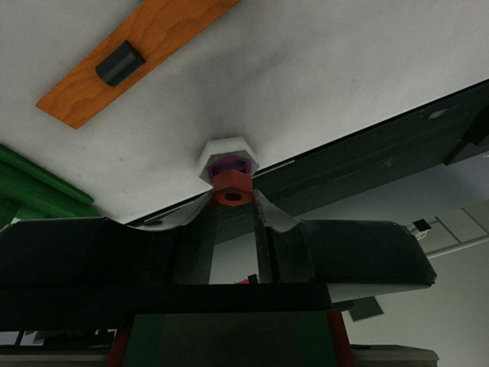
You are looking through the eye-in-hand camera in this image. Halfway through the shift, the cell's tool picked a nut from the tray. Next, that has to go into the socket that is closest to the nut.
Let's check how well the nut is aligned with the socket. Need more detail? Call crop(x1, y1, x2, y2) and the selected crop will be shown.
crop(190, 140, 290, 240)
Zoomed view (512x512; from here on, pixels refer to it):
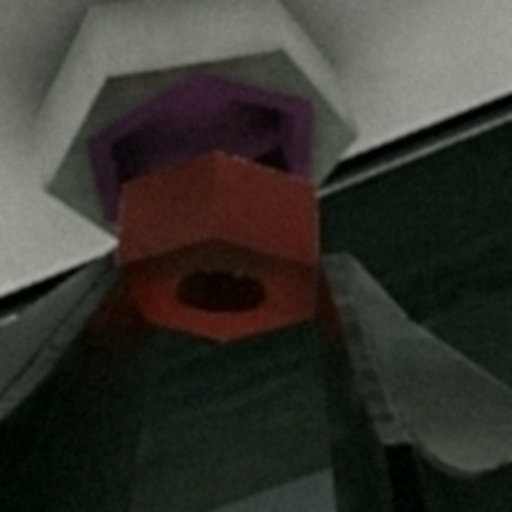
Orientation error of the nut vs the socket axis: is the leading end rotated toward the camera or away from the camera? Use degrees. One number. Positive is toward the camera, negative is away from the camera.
4
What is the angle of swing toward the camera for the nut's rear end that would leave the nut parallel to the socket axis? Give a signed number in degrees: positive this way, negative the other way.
4
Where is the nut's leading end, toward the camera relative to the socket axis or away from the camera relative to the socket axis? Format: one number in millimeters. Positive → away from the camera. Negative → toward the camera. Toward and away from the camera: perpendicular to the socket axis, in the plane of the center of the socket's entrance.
-0.5
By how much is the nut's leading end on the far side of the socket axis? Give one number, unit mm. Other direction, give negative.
-0.5
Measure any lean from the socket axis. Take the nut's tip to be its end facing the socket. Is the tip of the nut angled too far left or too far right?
Too far right
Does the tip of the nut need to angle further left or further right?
Further left
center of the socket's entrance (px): (205, 163)
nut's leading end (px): (222, 212)
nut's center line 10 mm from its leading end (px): (220, 270)
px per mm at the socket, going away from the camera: 4.1
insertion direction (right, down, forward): [-0.23, -0.78, 0.58]
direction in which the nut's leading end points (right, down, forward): [0.00, -0.85, 0.52]
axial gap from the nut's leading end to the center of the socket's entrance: 10.6 mm
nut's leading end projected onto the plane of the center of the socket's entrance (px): (209, 160)
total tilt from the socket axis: 14°
